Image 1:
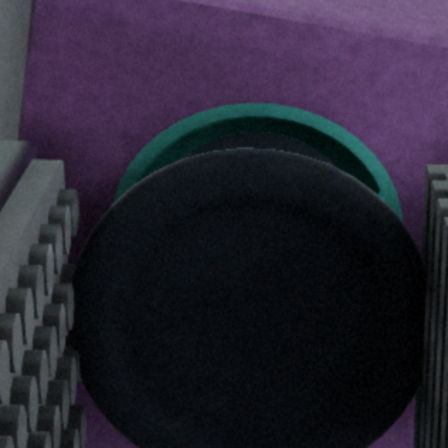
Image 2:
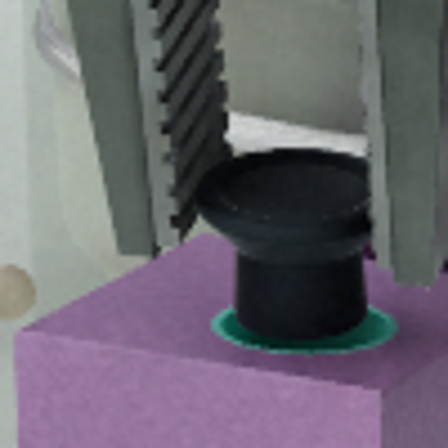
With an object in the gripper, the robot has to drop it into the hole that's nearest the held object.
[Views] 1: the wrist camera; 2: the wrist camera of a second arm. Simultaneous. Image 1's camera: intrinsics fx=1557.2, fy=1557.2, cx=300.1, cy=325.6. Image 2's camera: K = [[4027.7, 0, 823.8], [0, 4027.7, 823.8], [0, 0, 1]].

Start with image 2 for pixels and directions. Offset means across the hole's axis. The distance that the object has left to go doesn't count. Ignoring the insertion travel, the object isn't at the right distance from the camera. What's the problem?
It's too close to the camera.
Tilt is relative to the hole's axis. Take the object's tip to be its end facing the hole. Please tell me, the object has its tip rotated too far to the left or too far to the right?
Too far to the right.
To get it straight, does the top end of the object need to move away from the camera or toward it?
Away
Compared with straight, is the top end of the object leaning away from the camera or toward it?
Toward
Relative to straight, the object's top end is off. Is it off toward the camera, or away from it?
toward
